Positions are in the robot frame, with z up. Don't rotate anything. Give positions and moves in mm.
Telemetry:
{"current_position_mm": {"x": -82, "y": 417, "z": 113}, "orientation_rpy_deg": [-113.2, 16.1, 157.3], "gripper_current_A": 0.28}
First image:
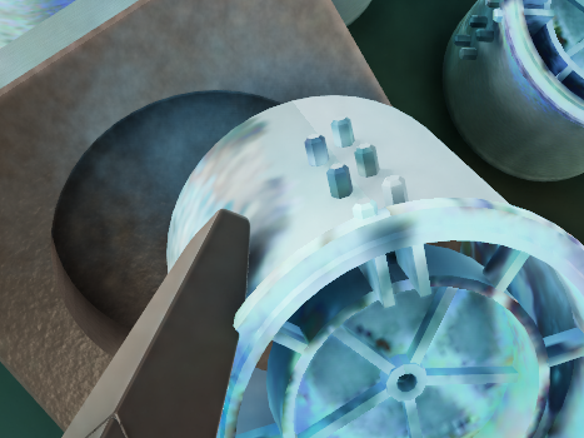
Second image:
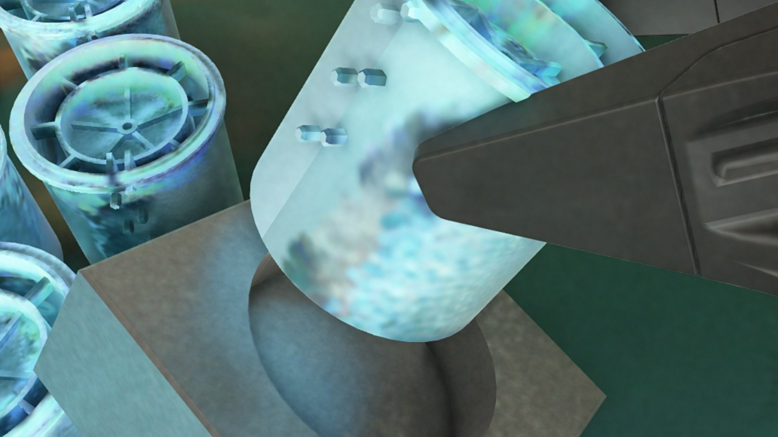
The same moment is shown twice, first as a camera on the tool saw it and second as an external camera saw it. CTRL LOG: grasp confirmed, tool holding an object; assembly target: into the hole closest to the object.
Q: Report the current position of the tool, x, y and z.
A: {"x": -82, "y": 417, "z": 113}
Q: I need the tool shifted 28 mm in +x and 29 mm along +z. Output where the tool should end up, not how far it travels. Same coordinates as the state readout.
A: {"x": -54, "y": 417, "z": 142}
